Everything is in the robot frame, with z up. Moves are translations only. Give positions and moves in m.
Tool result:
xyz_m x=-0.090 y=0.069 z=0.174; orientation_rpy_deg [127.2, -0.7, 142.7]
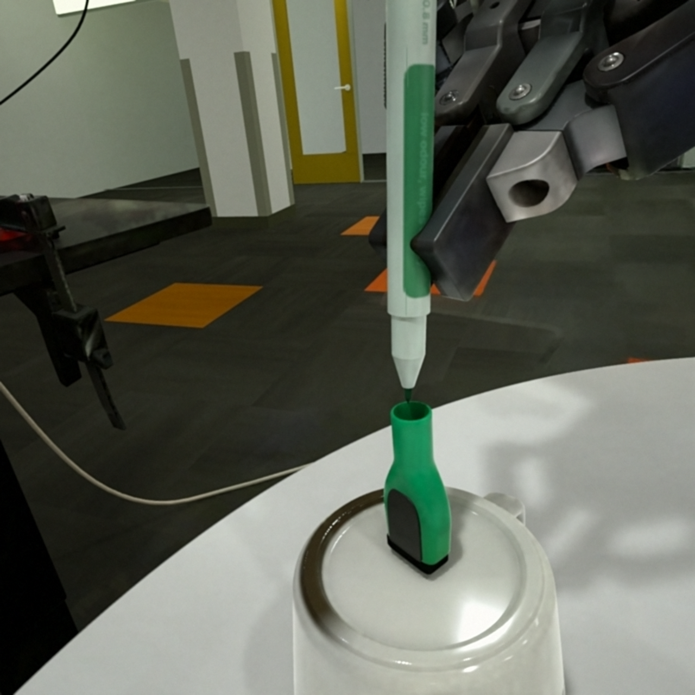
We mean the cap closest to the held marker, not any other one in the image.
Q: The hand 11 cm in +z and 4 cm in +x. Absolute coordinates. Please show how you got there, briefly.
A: Now at x=-0.090 y=0.069 z=0.174
Move by x=0.040 y=0.000 z=0.110
x: -0.090 + 0.040 = -0.050
y: 0.069 + 0.000 = 0.069
z: 0.174 + 0.110 = 0.284
=> x=-0.050 y=0.069 z=0.284
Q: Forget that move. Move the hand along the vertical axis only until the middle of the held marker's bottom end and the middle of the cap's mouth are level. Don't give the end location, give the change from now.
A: x=0.000 y=0.000 z=-0.002
